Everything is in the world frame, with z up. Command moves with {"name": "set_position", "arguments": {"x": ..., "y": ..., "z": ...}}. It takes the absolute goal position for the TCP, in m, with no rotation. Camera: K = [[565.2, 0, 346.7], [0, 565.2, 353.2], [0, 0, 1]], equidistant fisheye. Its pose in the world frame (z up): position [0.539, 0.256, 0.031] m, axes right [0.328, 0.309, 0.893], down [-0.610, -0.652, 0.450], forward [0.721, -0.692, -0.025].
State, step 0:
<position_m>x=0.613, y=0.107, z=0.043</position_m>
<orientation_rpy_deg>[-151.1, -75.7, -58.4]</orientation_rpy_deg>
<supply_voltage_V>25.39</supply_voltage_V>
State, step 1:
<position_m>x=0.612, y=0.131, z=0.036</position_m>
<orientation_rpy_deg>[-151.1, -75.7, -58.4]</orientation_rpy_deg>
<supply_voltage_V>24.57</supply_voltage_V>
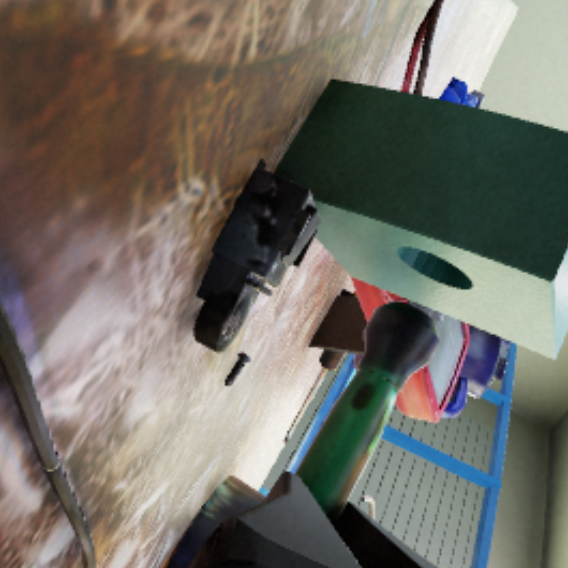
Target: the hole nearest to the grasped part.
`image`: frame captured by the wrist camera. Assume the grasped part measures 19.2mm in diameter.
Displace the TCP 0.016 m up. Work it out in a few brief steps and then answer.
Now at x=0.612, y=0.131, z=0.036
Move by x=0.000, y=0.000, z=0.016
x: 0.612 + 0.000 = 0.612
y: 0.131 + 0.000 = 0.131
z: 0.036 + 0.016 = 0.052
Answer: {"name": "set_position", "arguments": {"x": 0.612, "y": 0.131, "z": 0.052}}
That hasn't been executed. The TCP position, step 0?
x=0.613, y=0.107, z=0.043
